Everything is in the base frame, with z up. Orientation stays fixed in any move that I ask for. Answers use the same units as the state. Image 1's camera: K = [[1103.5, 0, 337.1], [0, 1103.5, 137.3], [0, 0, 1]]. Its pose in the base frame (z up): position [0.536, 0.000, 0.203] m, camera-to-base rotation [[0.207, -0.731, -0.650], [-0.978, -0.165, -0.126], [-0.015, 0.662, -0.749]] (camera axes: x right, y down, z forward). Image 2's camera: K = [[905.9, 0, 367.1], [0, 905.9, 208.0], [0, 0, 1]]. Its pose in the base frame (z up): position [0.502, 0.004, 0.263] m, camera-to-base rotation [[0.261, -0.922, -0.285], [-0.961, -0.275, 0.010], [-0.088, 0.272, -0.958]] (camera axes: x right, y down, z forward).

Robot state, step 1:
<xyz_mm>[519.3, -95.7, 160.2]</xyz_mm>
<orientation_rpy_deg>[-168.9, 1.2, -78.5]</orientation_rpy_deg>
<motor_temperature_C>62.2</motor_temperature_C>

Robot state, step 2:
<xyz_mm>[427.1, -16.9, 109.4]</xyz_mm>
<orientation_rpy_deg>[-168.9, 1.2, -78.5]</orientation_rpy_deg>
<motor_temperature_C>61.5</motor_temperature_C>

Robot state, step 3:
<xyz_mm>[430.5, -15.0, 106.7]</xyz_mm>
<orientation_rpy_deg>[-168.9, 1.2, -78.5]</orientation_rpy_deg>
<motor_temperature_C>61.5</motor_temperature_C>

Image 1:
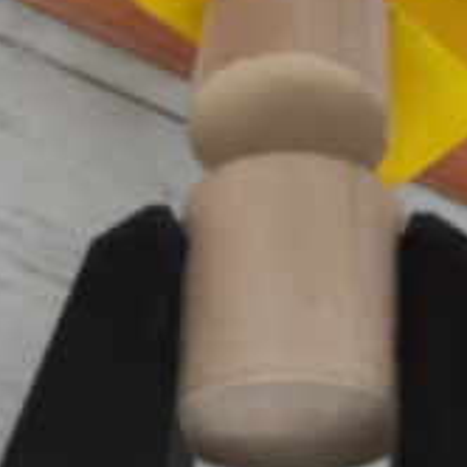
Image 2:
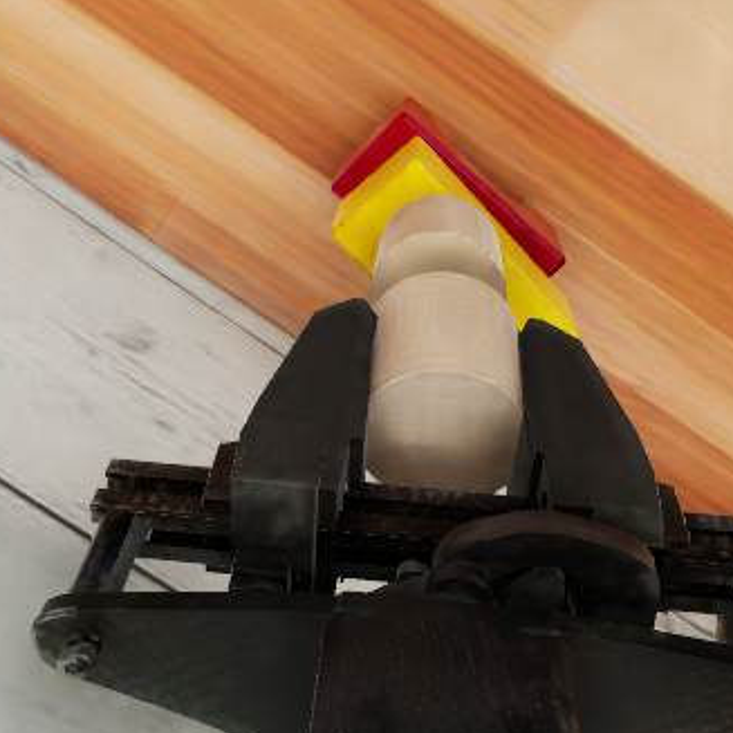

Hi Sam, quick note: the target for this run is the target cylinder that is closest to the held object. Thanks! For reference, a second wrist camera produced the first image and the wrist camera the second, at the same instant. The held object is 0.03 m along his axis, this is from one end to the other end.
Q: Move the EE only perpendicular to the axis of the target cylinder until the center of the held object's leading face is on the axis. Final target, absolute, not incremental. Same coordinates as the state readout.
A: [432.9, -13.4, 106.7]
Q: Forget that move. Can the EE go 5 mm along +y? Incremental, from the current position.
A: [0.0, 5.0, 0.0]
